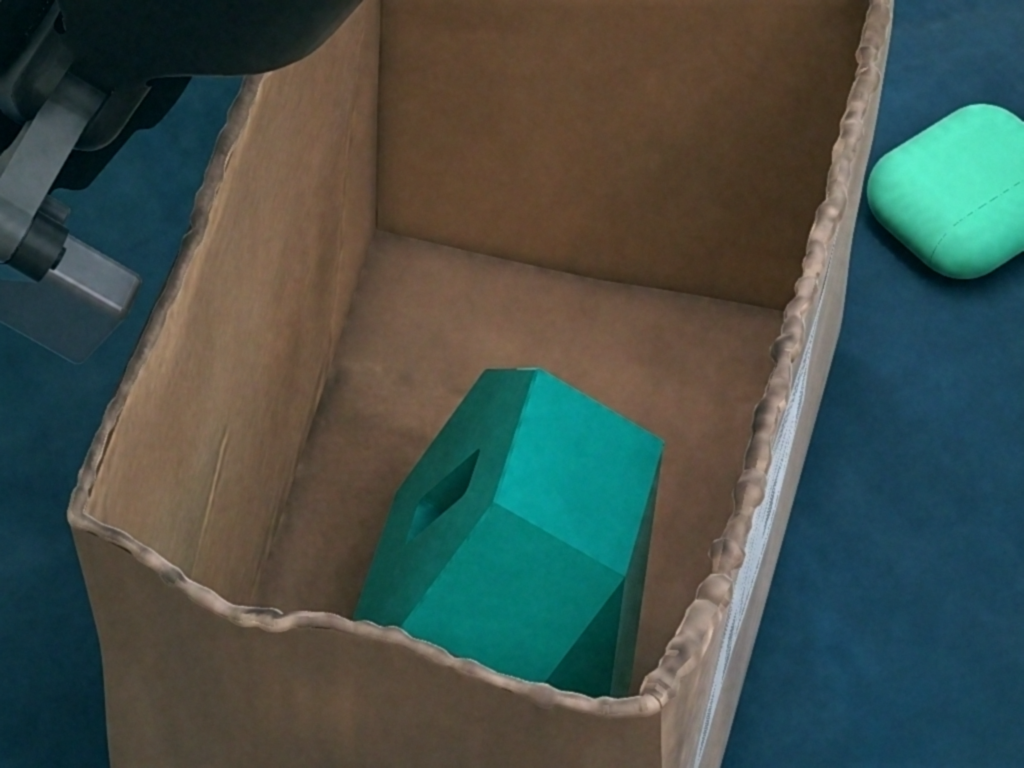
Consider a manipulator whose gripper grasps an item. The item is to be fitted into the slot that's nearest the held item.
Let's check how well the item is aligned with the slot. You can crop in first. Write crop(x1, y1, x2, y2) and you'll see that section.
crop(0, 148, 620, 768)
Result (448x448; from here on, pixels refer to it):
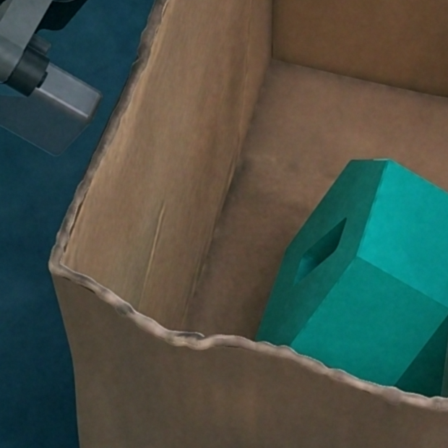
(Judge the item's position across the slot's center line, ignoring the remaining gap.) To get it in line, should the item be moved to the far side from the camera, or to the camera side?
To the far side from the camera, 5.0 mm.
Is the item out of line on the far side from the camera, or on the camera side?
On the camera side, 5.0 mm.
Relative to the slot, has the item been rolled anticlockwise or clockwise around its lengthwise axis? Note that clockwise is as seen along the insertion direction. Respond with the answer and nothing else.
Clockwise
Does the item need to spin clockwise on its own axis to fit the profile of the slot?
No
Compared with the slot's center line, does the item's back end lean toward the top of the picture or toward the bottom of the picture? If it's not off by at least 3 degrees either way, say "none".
none
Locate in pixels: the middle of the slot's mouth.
(319, 251)
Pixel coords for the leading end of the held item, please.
(81, 126)
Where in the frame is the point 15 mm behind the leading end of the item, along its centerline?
(39, 102)
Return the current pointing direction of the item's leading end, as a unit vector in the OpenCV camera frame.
[0.83, 0.49, 0.26]
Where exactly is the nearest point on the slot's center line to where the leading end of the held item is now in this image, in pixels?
(83, 117)
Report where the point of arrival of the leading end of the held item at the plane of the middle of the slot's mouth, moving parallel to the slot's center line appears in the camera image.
(319, 261)
